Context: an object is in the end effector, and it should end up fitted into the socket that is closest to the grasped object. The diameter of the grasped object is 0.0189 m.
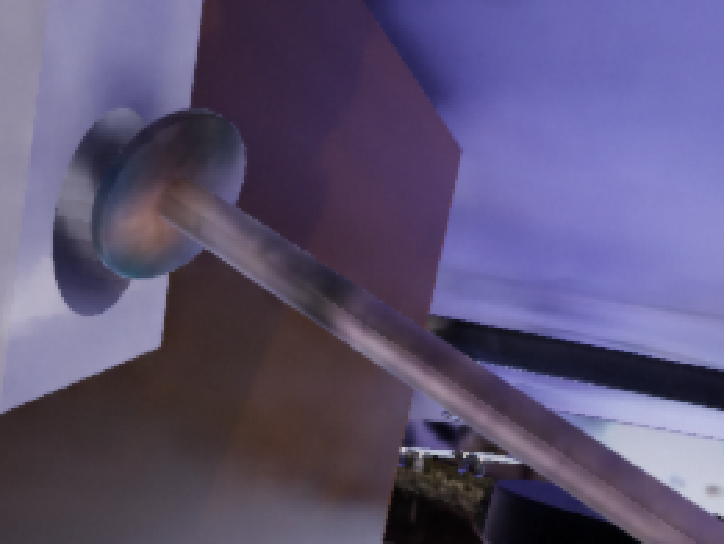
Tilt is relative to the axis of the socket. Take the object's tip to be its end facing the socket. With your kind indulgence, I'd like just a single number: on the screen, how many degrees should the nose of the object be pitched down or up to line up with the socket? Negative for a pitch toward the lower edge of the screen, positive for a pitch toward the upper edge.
-19°
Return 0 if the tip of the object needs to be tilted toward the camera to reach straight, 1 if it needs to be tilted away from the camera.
0
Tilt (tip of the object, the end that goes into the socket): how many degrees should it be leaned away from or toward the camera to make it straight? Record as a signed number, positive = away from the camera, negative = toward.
-16°
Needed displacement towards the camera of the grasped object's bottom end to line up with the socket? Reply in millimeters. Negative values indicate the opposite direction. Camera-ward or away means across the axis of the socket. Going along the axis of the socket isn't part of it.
2
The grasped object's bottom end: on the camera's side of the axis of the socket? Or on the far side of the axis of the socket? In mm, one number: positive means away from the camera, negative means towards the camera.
2
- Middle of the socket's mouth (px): [109, 212]
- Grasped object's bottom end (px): [164, 190]
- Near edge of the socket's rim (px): [56, 205]
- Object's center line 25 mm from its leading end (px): [340, 305]
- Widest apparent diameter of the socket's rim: 211 px
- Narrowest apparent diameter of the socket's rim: 98 px
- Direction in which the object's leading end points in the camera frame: [-0.80, -0.41, 0.45]
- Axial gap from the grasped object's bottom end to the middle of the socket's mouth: 4 mm
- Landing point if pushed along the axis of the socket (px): [125, 184]
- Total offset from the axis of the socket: 4 mm
